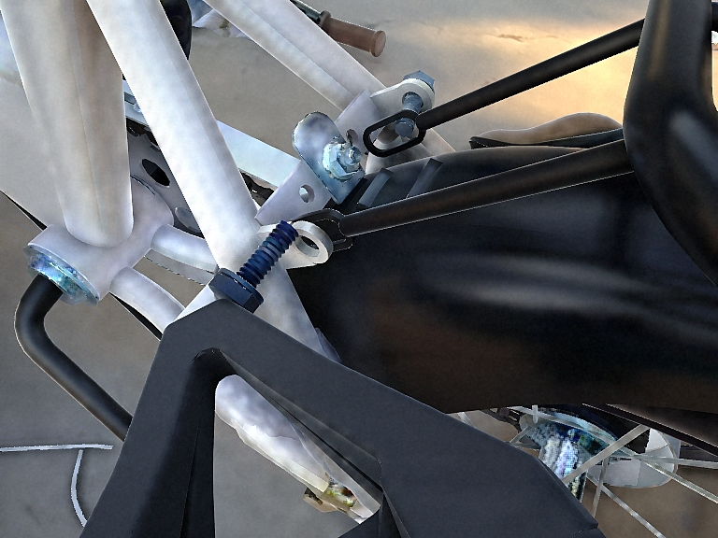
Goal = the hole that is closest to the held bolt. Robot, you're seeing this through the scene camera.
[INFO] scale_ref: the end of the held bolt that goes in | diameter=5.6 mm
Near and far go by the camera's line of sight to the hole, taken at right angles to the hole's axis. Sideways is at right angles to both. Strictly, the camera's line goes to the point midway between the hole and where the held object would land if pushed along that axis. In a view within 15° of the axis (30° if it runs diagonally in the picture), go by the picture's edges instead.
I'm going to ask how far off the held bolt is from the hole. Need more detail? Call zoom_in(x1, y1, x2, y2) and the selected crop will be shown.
zoom_in(200, 140, 420, 360)
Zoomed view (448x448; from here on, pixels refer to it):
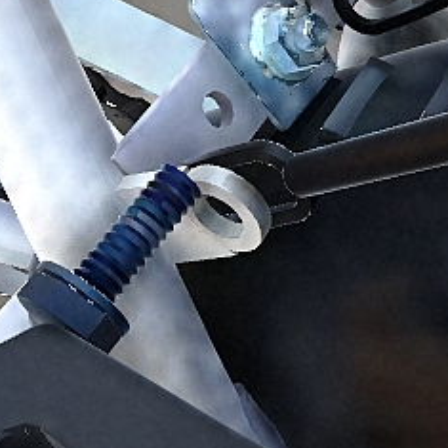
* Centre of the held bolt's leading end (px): (181, 181)
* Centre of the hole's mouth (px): (217, 217)
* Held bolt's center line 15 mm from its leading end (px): (98, 281)
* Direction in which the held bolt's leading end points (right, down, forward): [0.55, -0.76, 0.35]
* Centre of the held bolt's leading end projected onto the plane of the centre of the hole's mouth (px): (193, 166)
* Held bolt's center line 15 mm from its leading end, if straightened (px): (108, 273)
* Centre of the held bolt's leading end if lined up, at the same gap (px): (206, 232)
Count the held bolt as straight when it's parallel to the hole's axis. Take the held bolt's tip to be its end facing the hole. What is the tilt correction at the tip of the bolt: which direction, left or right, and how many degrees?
Left, 2°
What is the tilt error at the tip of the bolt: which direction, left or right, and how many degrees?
Right, 2°
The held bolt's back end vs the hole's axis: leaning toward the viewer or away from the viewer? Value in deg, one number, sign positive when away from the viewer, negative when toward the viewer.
14
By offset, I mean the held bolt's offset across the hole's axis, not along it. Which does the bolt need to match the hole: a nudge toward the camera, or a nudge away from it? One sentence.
It needs a nudge away from the camera.
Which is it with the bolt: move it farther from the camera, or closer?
Move it farther from the camera, 5.5 mm.
